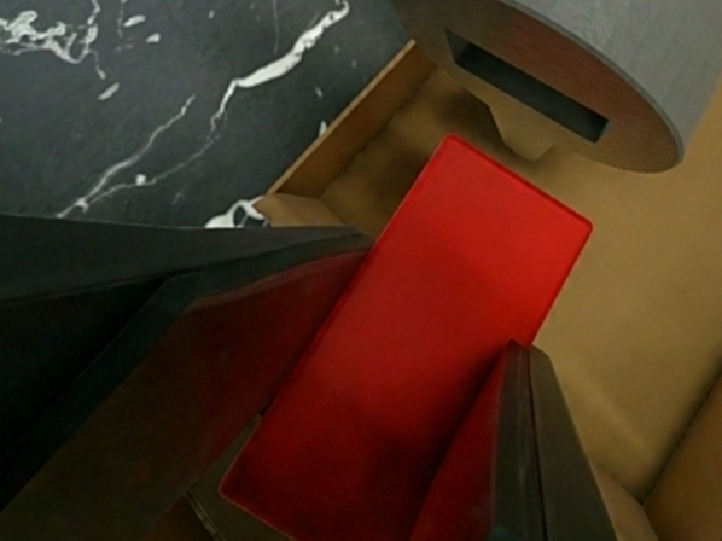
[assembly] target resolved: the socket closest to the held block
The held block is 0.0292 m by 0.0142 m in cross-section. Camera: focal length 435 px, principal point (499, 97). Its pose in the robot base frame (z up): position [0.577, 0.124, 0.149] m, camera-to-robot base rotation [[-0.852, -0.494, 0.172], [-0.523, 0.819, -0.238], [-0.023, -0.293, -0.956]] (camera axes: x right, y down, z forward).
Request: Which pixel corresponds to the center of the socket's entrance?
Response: (524, 89)
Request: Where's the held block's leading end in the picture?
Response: (517, 177)
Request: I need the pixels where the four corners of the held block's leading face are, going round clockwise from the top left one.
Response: (449, 130), (598, 225), (573, 216), (448, 137)
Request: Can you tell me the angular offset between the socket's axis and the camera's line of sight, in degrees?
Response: 74
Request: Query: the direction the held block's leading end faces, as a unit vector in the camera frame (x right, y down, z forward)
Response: [0.52, -0.82, 0.21]
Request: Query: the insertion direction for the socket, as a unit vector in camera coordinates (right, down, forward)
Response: [0.52, -0.82, 0.24]
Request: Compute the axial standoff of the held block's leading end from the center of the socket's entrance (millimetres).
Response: 14
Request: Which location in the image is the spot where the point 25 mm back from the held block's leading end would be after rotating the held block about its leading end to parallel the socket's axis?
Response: (440, 306)
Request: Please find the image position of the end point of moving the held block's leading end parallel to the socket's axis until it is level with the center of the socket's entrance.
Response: (555, 112)
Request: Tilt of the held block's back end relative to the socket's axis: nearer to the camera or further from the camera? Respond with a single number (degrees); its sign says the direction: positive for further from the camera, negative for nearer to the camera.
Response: 1
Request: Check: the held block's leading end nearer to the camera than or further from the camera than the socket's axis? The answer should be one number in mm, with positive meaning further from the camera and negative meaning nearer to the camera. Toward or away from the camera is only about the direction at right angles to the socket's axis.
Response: 2
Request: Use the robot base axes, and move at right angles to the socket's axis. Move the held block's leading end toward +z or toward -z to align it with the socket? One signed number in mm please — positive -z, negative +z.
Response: -3
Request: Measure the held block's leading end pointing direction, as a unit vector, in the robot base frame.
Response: [0.00, -1.00, 0.03]
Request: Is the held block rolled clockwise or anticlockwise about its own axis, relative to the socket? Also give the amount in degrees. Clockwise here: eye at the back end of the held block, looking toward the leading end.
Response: 11° clockwise
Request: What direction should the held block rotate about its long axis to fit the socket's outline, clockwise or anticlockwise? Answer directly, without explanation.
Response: Anticlockwise
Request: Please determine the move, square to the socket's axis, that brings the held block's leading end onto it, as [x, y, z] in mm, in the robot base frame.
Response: [7.0, 0.0, 3.1]
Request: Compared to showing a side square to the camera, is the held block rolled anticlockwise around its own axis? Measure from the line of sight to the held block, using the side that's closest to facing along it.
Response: No
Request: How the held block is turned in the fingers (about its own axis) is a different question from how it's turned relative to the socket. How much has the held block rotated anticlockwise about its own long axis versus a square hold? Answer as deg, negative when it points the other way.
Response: -11
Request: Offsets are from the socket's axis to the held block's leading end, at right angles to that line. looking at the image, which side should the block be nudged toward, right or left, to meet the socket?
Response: left
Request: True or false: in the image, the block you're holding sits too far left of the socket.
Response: False
